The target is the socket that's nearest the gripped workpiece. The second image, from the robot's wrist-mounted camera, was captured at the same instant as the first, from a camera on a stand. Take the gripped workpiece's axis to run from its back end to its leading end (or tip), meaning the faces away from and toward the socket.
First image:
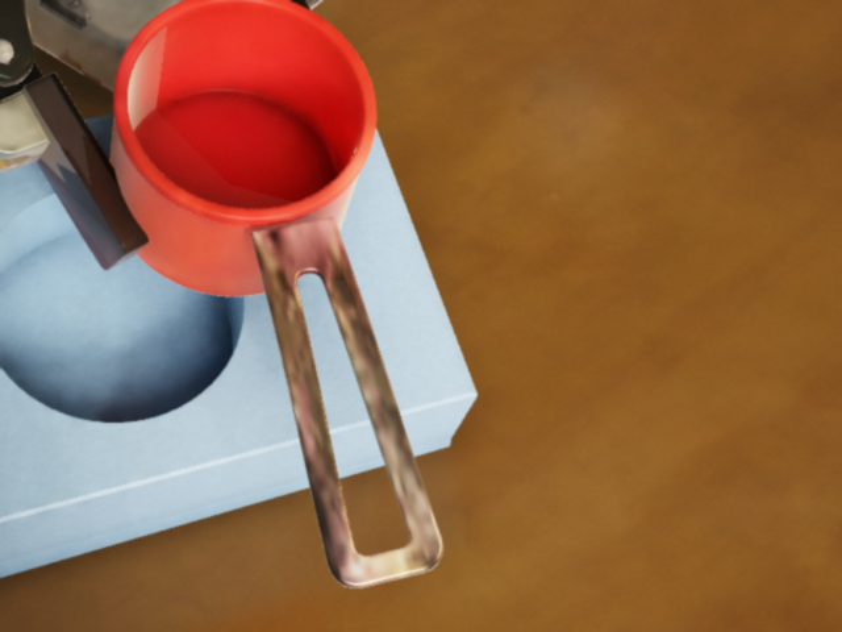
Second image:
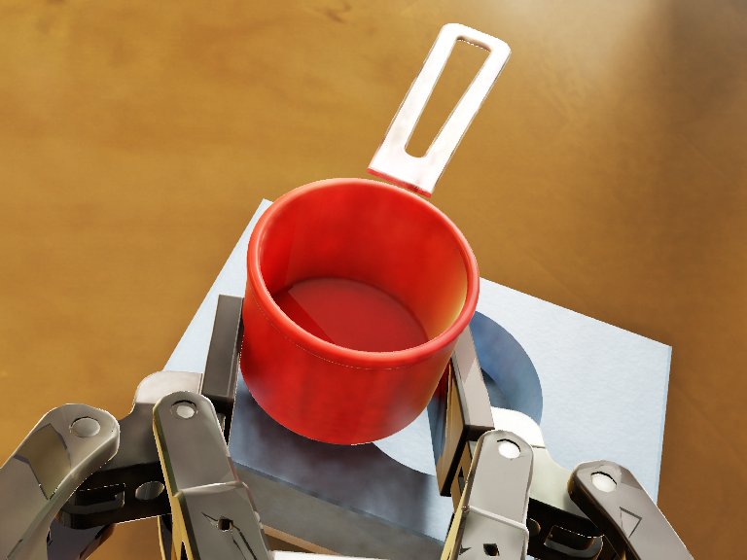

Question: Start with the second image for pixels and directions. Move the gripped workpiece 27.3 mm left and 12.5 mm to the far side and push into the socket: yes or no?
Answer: No. That move goes the wrong way. Shift the gripped workpiece 27.3 mm right and 12.5 mm to the far side. Then guide it straight in.
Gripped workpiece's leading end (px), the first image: (228, 189)
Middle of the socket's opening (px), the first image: (113, 299)
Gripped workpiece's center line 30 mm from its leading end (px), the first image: (243, 117)
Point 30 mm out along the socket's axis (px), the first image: (121, 235)
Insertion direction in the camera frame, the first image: [-0.20, 0.41, 0.89]
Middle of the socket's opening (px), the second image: (443, 382)
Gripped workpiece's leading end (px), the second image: (339, 354)
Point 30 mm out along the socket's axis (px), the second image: (474, 316)
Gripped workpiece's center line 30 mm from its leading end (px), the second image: (361, 279)
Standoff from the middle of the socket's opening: 13.6 mm
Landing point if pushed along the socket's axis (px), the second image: (331, 383)
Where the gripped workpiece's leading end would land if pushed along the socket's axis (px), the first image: (221, 219)
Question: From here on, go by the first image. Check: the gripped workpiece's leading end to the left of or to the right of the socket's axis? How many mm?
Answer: Right, 19.2 mm
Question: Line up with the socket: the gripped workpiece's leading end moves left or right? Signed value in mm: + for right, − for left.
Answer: -19.2
